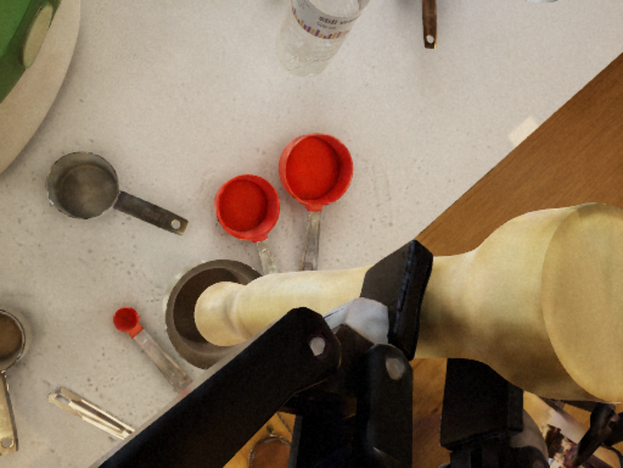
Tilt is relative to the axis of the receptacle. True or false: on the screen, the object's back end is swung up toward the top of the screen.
True

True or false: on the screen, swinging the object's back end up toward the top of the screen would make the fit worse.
True

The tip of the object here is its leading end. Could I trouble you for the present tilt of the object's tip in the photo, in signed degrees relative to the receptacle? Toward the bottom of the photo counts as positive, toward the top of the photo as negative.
+4°

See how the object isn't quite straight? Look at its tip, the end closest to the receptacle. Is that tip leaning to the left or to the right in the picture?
Left

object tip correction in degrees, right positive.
9

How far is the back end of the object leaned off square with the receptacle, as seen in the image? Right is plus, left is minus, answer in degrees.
9°

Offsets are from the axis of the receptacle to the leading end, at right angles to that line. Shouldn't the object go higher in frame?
No

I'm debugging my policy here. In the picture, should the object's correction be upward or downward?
Downward
